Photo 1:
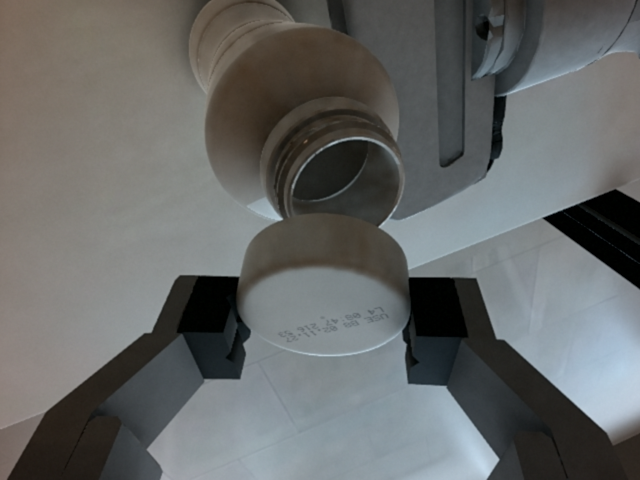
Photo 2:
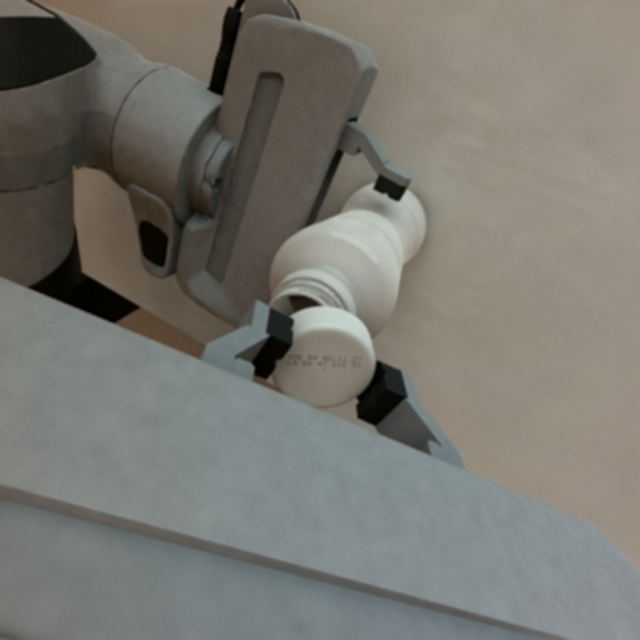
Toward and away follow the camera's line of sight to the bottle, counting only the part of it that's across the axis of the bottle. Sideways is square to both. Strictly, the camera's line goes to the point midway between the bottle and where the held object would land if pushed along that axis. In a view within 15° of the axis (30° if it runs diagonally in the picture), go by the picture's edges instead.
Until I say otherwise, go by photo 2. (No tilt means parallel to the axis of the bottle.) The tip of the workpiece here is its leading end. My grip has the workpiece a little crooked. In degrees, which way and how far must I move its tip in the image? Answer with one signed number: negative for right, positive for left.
-21°
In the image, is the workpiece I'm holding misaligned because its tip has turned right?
No
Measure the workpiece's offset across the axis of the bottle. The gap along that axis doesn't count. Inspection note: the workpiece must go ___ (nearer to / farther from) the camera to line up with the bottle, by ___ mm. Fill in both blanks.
Farther from, 9.0 mm
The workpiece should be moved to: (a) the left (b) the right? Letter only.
a
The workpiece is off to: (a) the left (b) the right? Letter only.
b
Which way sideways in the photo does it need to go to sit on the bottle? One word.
left
